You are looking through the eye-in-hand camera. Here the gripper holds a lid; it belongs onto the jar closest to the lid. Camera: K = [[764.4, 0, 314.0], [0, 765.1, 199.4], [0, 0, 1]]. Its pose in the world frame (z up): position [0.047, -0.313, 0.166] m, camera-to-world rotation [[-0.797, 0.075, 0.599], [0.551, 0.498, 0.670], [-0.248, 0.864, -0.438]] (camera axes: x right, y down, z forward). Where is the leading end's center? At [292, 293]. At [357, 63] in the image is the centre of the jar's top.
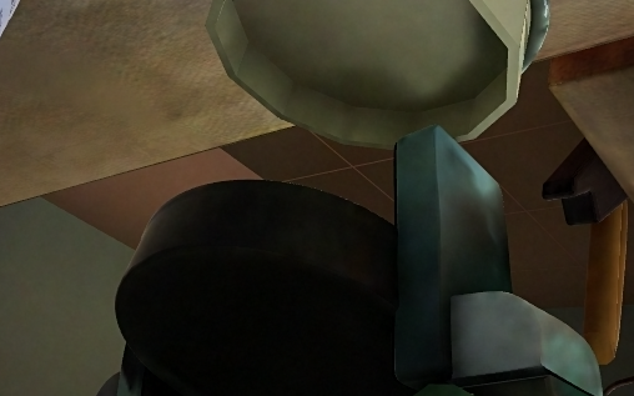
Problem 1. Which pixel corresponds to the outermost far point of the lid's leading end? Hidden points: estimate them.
[270, 369]
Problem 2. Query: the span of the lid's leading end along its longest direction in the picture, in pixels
319
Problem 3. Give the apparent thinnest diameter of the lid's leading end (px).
186
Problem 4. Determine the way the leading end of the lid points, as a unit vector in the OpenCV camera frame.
[0.23, -0.71, 0.67]
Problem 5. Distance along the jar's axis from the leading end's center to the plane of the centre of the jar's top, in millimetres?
24.7 mm
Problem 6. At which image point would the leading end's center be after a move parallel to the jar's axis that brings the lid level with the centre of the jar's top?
[329, 161]
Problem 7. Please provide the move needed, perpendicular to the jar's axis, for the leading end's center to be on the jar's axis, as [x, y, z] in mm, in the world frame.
[-19.1, -21.6, 0.0]
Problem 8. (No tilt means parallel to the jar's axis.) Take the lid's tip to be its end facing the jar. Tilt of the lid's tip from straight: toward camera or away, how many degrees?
Away, 16°
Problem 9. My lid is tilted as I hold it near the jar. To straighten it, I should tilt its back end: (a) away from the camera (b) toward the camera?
a
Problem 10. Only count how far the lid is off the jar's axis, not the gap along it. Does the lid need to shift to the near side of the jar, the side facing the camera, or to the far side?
near
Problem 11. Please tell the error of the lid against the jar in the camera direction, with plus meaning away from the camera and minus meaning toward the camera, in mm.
+28.8 mm
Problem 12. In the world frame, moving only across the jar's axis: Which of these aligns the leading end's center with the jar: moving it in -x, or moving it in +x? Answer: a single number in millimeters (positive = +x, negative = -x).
-19.1
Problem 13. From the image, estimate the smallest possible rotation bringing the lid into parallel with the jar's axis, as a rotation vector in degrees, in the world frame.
[-13, 10, 0]
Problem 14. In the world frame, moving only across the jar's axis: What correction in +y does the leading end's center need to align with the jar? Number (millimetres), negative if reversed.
-21.6
